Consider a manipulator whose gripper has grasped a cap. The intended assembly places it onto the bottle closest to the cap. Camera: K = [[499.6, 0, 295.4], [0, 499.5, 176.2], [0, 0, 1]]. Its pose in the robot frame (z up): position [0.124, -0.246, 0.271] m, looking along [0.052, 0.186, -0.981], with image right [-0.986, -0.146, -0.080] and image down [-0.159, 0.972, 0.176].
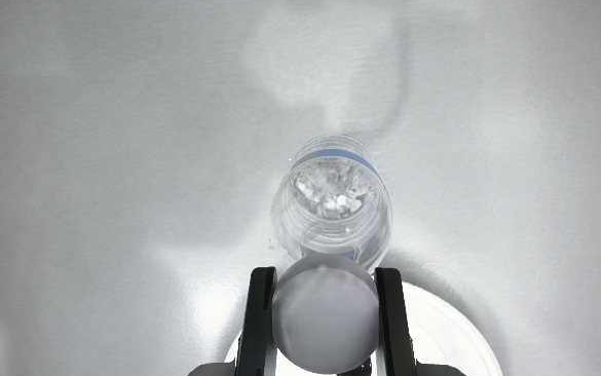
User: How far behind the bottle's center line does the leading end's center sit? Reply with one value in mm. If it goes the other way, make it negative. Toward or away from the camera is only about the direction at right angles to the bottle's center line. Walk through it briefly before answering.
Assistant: Leading end at (326, 303), bottle at (329, 257)
Gap along the axis ≈ 57.3 mm
Pushed straight on, it lands at (329, 241)
Its miss has a component of 16.6 px toward the viewer
Scale that way ≈ 2.45 px/mm
Offset = 16.6 / 2.45 = 6.8 mm
Answer: -6.8
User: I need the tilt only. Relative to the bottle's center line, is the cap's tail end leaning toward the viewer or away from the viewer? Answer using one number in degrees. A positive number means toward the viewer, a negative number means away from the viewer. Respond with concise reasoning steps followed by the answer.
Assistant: Leading end at (326, 303)
10 mm back along its center line: (325, 319)
If it were straight, that would be at (325, 320)
The difference has a component of 0.6 px toward the viewer
At about 3.62 px/mm, that's 0.6 / 3.62 = 0.2 mm
Its tail end leans asin(0.2 / 10) = 1° that way, so its leading end points away from the viewer
Answer: 1
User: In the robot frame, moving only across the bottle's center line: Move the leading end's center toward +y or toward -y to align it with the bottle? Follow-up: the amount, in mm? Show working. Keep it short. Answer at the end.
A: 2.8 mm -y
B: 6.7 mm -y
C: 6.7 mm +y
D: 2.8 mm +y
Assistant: Move to the right ≈ 0.3 mm, along [-0.99, -0.12, 0.00]
Move away from the viewer ≈ 6.8 mm, along [-0.12, 0.99, 0.00]
y: 0.3 × -0.12 + 6.8 × 0.99 = 6.7 mm
Answer: C
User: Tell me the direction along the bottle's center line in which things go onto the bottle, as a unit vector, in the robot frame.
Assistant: [0.00, 0.00, -1.00]
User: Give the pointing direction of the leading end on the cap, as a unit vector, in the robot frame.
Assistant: [0.00, 0.02, -1.00]
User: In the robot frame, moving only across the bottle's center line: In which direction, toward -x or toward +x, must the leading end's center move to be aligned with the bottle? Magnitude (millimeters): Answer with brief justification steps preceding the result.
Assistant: Move to the right ≈ 0.3 mm, along [-0.99, -0.12, 0.00]
Move away from the viewer ≈ 6.8 mm, along [-0.12, 0.99, 0.00]
x: 0.3 × -0.99 + 6.8 × -0.12 = -1.1 mm
Answer: 1.1 mm -x
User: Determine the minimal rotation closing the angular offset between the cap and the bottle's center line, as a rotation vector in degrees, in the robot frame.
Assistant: [-1, 0, 0]
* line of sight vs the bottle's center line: 19 degrees
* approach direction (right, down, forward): [0.08, -0.18, 0.98]
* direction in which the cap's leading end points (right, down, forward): [0.07, -0.16, 0.98]
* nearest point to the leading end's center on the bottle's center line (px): (326, 326)
